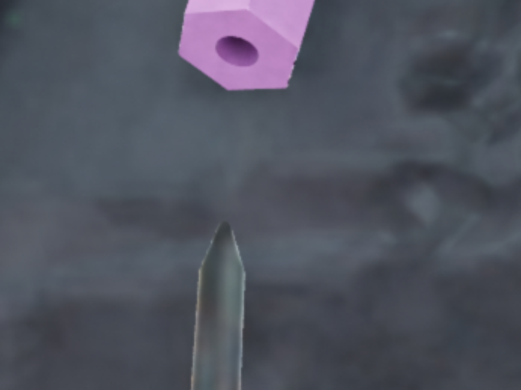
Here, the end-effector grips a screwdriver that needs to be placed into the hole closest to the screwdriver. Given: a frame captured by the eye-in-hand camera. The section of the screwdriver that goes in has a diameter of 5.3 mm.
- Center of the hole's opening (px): [236, 51]
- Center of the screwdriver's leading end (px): [224, 224]
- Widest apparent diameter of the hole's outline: 45 px
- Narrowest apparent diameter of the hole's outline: 28 px
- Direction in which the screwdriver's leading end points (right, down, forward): [0.04, -0.80, 0.61]
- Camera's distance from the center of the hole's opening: 15.3 cm
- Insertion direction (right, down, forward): [0.26, -0.83, 0.50]
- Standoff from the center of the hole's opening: 0.0289 m
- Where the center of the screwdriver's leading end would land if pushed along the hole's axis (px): [281, 45]
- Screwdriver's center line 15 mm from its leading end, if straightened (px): [189, 334]
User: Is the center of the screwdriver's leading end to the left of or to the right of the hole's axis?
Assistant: Right
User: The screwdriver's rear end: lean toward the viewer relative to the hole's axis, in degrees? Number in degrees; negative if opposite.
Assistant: +9
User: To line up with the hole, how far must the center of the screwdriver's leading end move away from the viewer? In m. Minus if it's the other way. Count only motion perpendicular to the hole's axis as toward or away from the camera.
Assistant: +0.0043
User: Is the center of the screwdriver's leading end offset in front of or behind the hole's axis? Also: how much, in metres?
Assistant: 0.0043 m in front
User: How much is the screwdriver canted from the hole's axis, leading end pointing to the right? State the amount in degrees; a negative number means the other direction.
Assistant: -11
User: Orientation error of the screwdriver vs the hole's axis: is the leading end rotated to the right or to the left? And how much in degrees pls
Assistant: 11° left
